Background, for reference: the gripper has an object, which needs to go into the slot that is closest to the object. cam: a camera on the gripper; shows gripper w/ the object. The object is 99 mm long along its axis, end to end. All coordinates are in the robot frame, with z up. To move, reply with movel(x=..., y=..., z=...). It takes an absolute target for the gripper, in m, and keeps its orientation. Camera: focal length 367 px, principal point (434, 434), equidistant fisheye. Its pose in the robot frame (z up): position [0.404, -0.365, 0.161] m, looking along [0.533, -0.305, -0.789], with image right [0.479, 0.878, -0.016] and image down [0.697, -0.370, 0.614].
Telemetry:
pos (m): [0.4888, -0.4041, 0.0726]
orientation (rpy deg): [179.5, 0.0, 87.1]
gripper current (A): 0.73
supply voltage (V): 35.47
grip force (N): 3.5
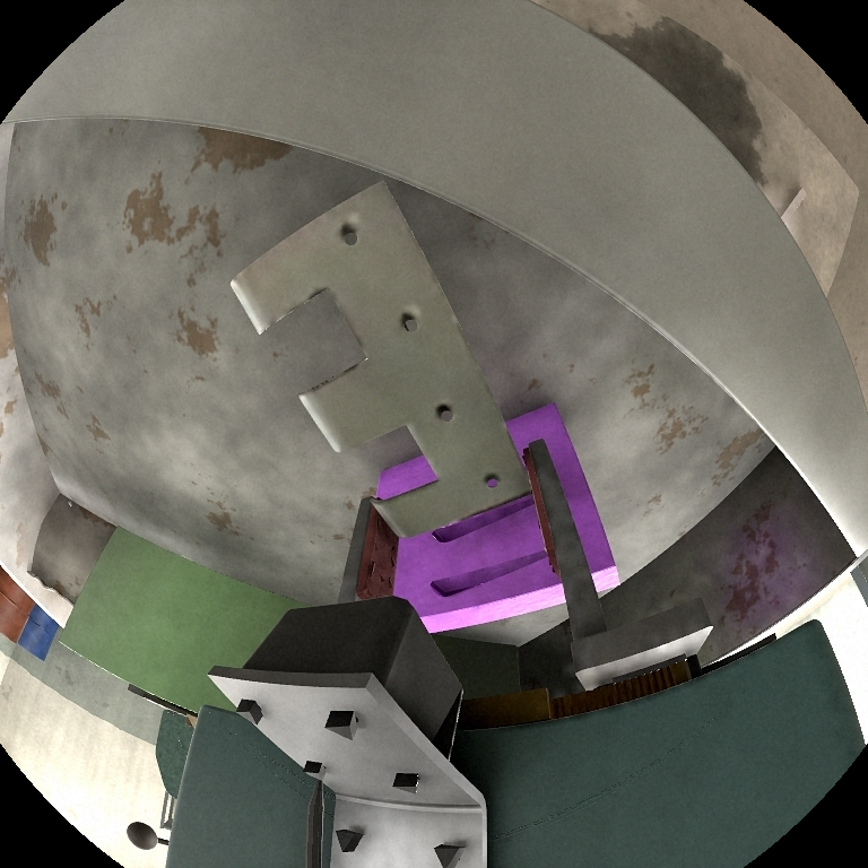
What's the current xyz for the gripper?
[0.4888, -0.4041, 0.0726]

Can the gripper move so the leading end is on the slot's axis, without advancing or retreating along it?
movel(x=0.4888, y=-0.4053, z=0.0784)
